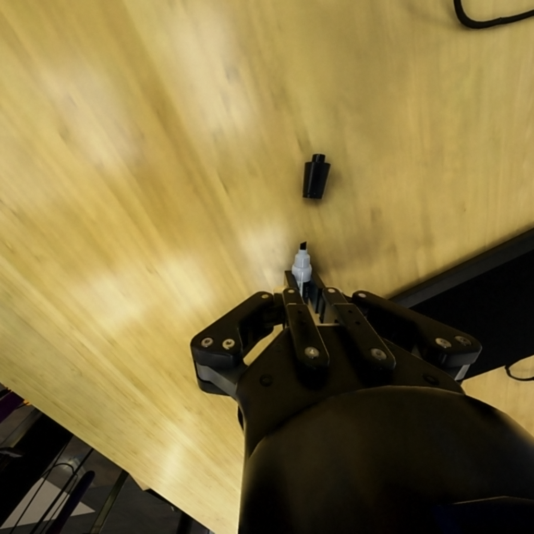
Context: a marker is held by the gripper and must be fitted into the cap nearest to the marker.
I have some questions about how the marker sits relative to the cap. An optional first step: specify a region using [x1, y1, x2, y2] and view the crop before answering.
[250, 180, 360, 290]
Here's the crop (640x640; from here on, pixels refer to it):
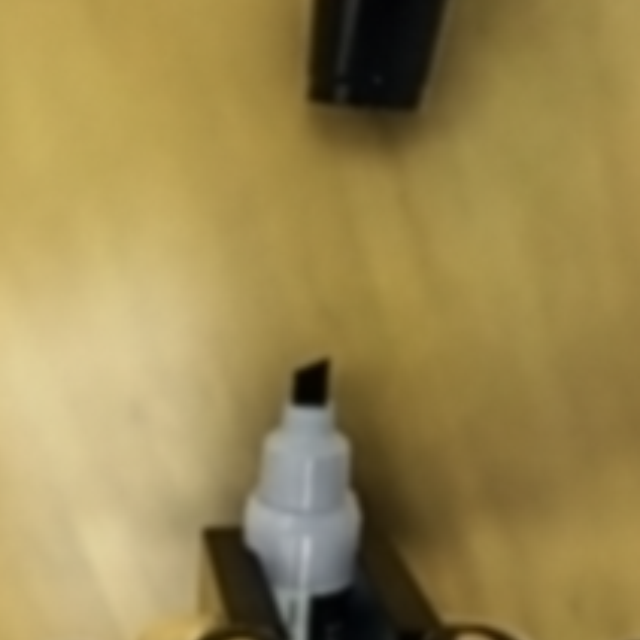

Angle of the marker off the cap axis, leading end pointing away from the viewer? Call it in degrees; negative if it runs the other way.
-1

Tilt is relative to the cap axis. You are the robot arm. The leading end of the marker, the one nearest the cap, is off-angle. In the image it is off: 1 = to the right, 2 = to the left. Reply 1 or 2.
2

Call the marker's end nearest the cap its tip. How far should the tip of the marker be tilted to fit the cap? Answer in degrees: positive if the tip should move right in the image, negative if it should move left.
+5°
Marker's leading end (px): x=319, y=357
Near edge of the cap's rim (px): x=362, y=108
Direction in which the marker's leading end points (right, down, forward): [-0.01, -0.92, -0.39]
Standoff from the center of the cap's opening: 33 mm
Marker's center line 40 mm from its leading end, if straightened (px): x=278, y=611
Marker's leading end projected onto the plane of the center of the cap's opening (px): x=359, y=107
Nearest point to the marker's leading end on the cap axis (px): x=322, y=353
